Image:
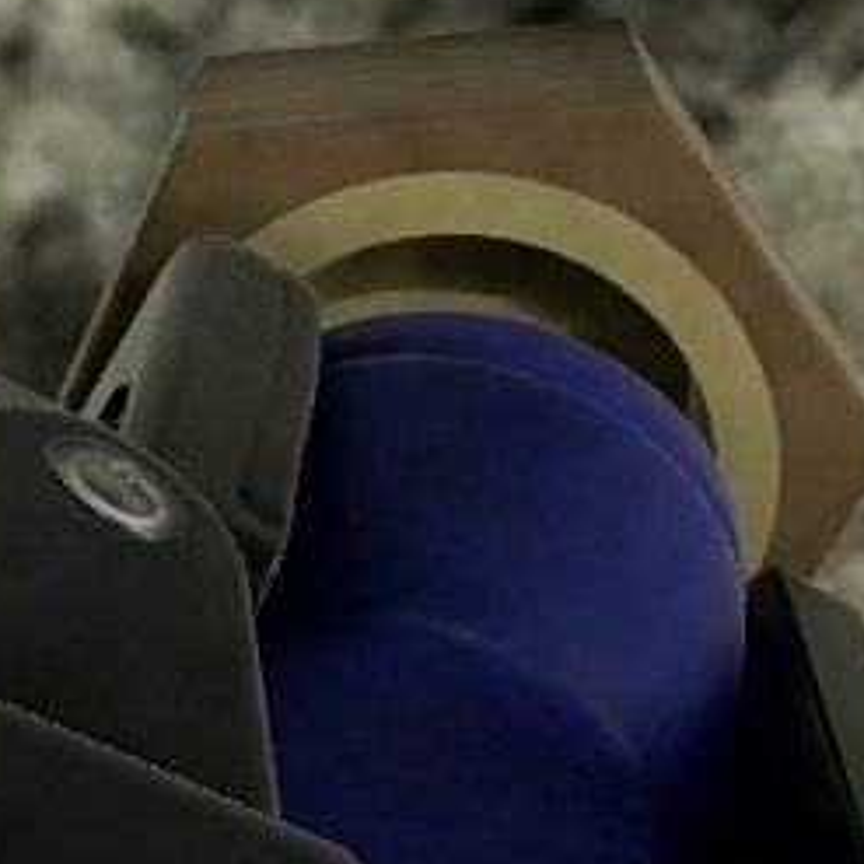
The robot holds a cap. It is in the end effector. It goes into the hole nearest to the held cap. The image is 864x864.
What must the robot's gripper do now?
Swing the cap's tail end 12.5° right and 12.8° towards the camera, pivoting on its leading end. Move the cap 1.0 mm left and 3.9 mm away from the camera. Then guide it straight in.
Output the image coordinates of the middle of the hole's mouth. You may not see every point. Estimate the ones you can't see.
[449, 486]
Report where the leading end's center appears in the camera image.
[469, 521]
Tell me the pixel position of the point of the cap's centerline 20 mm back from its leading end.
[397, 783]
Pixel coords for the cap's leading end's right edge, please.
[744, 544]
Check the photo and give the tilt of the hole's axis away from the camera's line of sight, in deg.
25.6°
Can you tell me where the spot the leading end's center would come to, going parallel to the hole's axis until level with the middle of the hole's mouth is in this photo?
[463, 428]
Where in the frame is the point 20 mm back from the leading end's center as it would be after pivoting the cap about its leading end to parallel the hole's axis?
[483, 712]
